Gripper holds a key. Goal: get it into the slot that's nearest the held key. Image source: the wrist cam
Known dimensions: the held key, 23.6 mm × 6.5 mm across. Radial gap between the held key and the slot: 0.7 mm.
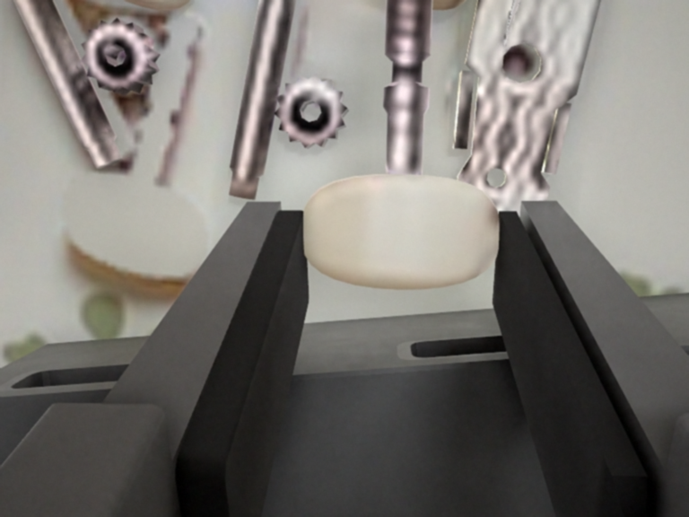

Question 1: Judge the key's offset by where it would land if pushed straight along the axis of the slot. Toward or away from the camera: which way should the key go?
Away from the camera
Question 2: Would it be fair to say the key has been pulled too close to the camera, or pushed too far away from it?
pulled
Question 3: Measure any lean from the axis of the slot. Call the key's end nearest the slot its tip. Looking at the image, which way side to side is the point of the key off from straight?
Left
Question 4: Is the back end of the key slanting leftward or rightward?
It slants rightward.
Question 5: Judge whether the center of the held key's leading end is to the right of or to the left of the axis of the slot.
Left
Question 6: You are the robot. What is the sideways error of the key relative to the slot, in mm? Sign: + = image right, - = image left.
-13.2 mm
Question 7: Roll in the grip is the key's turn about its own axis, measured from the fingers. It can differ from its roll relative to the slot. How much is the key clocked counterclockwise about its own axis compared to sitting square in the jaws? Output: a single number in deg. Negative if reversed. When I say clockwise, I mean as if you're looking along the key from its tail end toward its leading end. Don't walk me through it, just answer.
2
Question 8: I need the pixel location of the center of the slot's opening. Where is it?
[511, 342]
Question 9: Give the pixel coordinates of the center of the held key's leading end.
[398, 287]
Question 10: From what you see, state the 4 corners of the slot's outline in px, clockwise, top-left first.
[409, 342], [603, 327], [625, 342], [412, 358]
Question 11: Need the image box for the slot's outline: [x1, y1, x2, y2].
[409, 327, 625, 358]
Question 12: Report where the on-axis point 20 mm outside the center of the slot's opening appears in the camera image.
[501, 180]
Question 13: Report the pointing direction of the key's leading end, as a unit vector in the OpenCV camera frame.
[-0.02, 0.99, 0.12]
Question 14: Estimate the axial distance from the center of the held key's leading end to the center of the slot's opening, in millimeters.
8.4
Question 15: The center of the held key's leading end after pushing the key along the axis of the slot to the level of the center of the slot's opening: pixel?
[403, 354]
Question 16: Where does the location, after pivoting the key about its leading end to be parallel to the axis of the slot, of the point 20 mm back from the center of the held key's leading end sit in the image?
[384, 119]
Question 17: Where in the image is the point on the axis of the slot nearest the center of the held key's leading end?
[507, 275]
